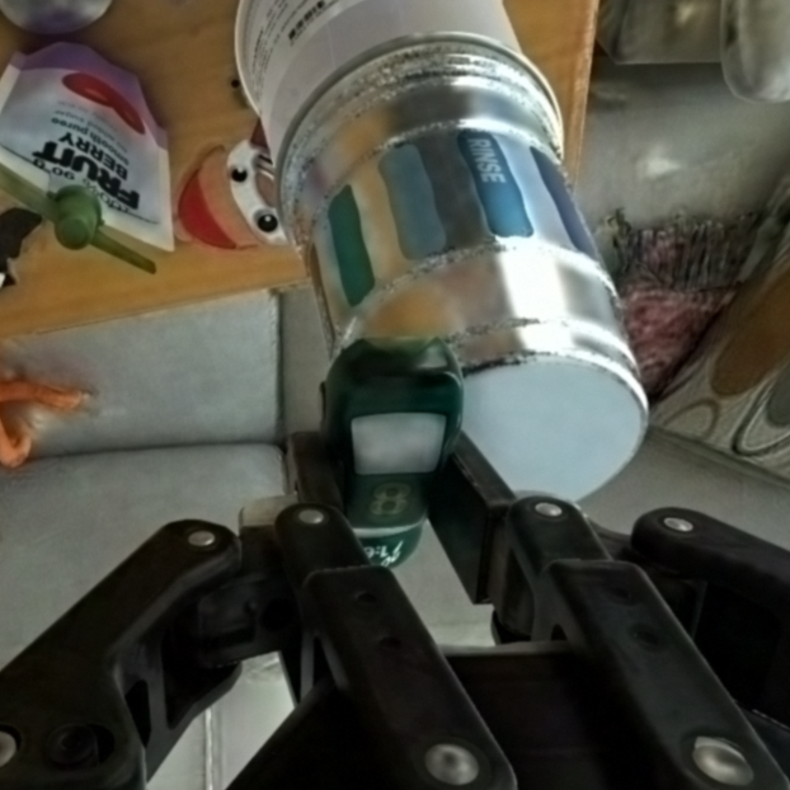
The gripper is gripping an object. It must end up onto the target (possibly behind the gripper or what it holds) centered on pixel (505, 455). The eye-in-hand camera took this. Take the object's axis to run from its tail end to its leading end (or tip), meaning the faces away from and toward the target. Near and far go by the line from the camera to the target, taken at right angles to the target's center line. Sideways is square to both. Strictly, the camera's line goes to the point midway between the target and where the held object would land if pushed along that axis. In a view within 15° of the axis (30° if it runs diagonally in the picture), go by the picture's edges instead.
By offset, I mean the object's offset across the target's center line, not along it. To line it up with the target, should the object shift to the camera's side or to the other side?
the other side
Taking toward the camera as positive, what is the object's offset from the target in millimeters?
19.8 mm
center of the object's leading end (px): [370, 449]
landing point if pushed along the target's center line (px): [367, 435]
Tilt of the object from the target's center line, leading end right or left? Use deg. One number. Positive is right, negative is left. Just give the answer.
0
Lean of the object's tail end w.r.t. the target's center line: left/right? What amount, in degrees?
0 degrees
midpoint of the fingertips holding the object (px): [372, 469]
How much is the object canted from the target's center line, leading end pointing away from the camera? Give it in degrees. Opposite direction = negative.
-1
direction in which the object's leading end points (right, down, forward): [-0.03, -0.77, 0.64]
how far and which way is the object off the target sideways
29.1 mm left
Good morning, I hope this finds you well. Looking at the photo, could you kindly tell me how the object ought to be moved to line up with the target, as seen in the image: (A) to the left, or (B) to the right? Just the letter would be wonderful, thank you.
B
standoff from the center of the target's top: 4.3 mm
